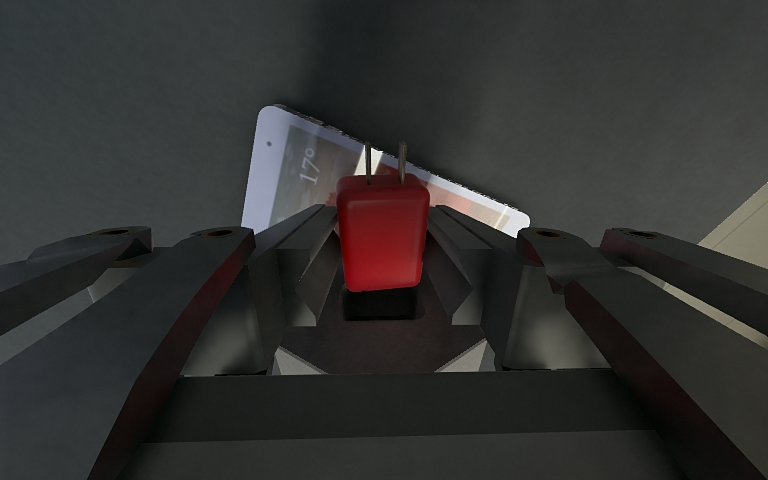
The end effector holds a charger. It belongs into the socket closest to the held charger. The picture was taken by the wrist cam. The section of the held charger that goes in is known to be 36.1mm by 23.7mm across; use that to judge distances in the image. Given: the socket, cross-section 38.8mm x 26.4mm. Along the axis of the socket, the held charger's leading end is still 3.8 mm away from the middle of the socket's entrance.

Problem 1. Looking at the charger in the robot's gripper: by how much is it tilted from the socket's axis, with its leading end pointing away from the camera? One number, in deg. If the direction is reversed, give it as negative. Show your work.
If it were straight, the charger would be seen about 54° from end-on
It's seen about 48° from end-on
Its back end leans 54 - 48 = 6° closer to the camera, so its leading end points farther from the camera
=> 6
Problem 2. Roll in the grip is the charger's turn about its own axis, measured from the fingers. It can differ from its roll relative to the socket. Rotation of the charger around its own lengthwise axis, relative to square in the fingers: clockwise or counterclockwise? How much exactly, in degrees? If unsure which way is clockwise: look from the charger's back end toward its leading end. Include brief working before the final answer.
Across its leading end, its midline runs from (347, 279) to (413, 273)
Square in the fingers, that would run from (347, 276) to (414, 275)
So it's rolled about 6° counterclockwise
=> Counterclockwise, 6°
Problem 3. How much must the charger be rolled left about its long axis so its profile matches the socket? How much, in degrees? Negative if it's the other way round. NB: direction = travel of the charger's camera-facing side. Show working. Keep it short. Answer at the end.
Across its leading end, its midline runs from (347, 279) to (413, 273)
Matched to the socket, that would run from (347, 277) to (414, 275)
So it's rolled about 6° right
=> 6
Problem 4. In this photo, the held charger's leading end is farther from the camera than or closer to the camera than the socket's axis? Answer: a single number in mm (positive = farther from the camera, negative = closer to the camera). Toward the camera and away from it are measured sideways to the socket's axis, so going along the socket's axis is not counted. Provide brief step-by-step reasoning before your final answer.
Leading end at (381, 276), socket at (380, 298)
Gap along the axis ≈ 3.8 mm
Pushed straight in, it lands at (381, 282)
Its miss has a component of 16.3 px farther from the camera
Scale that way ≈ 1.32 px/mm
Offset = 16.3 / 1.32 = 12.3 mm
=> 12.3
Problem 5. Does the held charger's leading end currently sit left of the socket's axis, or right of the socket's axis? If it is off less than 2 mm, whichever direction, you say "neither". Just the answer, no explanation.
neither
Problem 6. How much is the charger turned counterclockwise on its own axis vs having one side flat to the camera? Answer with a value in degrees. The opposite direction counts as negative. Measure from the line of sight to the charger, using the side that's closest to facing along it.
7
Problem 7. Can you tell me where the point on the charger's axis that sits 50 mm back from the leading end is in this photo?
(380, 179)
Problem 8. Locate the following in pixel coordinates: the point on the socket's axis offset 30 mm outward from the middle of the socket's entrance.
(380, 241)
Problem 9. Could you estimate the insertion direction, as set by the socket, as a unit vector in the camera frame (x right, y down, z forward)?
[0.00, 0.89, 0.46]
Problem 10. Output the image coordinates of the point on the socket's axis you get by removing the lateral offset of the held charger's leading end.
(380, 292)
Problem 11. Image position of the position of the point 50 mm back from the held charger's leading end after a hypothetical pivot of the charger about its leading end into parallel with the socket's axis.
(381, 175)
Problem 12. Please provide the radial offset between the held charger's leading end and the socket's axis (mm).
12.3 mm
